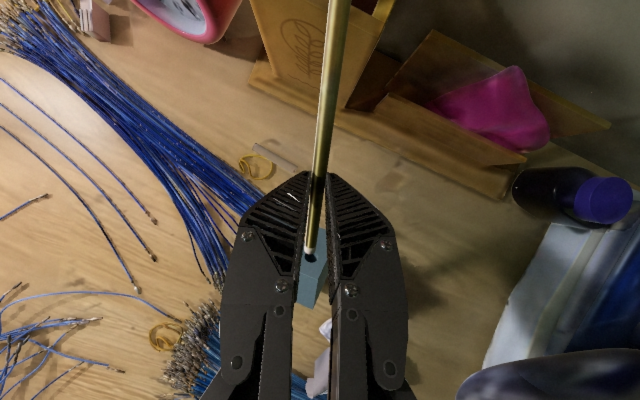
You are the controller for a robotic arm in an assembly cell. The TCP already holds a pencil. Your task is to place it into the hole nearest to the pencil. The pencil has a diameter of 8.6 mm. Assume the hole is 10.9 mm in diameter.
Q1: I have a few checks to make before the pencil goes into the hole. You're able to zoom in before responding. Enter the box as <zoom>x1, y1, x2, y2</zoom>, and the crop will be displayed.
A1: <zoom>260, 200, 360, 300</zoom>
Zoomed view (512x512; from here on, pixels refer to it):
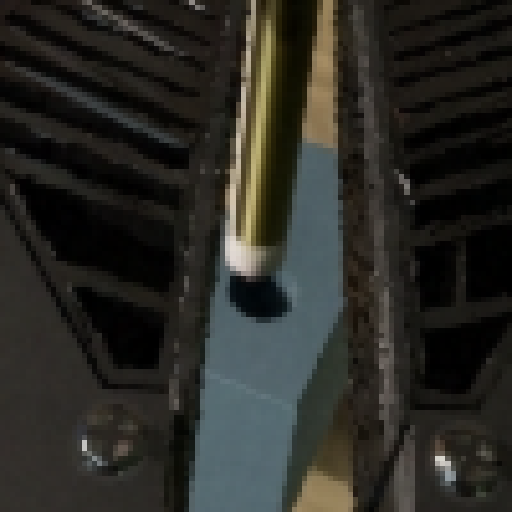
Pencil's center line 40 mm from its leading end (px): (281, 42)
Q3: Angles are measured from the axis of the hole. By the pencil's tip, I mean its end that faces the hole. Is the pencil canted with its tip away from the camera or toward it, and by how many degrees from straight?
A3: Tip toward the camera, 4°
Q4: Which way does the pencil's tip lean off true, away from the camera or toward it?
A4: Toward
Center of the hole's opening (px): (263, 291)
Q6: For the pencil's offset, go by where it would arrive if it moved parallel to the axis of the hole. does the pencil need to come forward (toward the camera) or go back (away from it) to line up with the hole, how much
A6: back, 1.7 mm
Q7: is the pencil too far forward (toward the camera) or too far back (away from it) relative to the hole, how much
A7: too far forward, 1.7 mm
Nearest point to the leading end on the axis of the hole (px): (268, 251)
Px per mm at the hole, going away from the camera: 5.4
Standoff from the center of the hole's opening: 9.5 mm
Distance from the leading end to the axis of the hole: 2.4 mm
